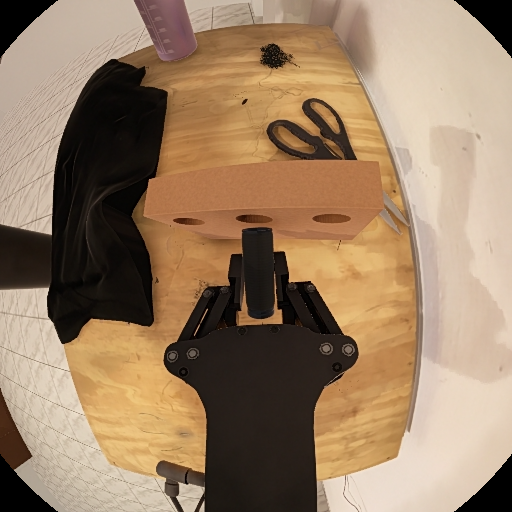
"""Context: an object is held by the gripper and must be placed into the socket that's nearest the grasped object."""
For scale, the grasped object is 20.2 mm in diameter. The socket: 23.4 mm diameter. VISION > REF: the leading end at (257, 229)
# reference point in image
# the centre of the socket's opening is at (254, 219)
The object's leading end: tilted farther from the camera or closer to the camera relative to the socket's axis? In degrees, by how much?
18° closer

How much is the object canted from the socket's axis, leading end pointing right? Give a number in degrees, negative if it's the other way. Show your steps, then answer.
Leading end at (257, 229)
50 mm back along its center line: (260, 301)
If it were straight, that would be at (253, 308)
The difference has a component of 7.1 px right
At about 1.52 px/mm, that's 7.1 / 1.52 = 4.7 mm
Its rear end leans asin(4.7 / 50) = 5° that way, so its leading end points left
Answer: -5

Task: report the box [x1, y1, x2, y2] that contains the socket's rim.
[235, 214, 272, 223]

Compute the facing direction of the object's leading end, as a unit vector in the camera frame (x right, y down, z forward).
[-0.05, -0.97, -0.24]

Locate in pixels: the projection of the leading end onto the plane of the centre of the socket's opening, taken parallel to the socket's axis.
(257, 220)

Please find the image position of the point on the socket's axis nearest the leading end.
(253, 228)
